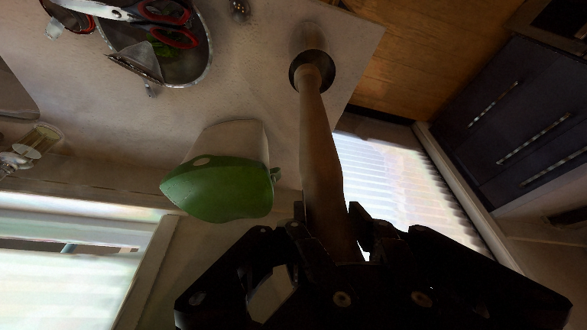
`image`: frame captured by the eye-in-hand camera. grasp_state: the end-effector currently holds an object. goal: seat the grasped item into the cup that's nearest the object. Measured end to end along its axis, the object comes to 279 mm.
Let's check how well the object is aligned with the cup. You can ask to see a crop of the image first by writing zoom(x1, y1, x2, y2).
zoom(240, 10, 380, 150)
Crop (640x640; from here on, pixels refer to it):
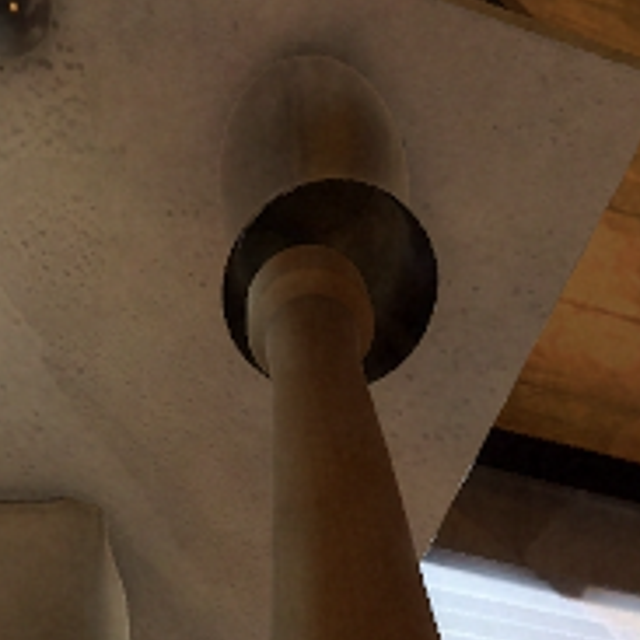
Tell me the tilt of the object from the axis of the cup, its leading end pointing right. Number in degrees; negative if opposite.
-0.2
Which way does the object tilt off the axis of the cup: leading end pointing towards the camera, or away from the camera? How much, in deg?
Towards, 1.2°
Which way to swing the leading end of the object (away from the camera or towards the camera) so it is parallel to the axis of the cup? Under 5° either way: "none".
none
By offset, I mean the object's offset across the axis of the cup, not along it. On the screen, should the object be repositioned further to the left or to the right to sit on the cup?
It should be repositioned further to the right.
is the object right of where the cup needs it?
no
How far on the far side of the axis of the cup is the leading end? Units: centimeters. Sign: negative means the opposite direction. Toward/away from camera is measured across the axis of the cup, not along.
-1.73
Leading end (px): (306, 303)
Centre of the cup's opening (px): (330, 294)
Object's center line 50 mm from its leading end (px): (317, 382)
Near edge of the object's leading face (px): (297, 243)
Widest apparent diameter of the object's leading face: 120 px
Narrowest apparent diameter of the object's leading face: 114 px
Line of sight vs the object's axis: 25.7°
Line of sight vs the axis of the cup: 24.4°
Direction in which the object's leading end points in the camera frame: [-0.02, -0.75, 0.66]
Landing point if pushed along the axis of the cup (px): (300, 252)
